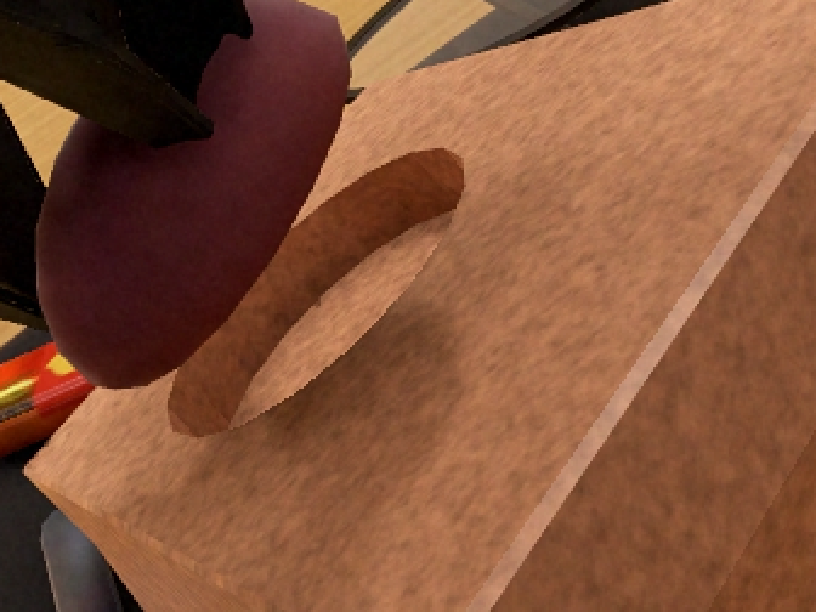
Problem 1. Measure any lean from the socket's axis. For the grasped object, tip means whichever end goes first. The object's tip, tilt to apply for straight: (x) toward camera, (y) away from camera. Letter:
x
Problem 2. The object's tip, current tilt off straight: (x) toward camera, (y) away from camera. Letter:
y
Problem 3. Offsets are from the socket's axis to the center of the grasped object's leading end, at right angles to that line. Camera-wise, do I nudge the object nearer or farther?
farther
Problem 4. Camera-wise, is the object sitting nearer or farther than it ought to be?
nearer
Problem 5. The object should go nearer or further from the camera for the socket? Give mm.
Further, 26.7 mm.
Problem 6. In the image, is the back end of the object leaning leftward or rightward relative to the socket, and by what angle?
Leftward, 14.4°
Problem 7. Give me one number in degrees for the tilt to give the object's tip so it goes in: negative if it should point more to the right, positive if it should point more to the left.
+14.4°
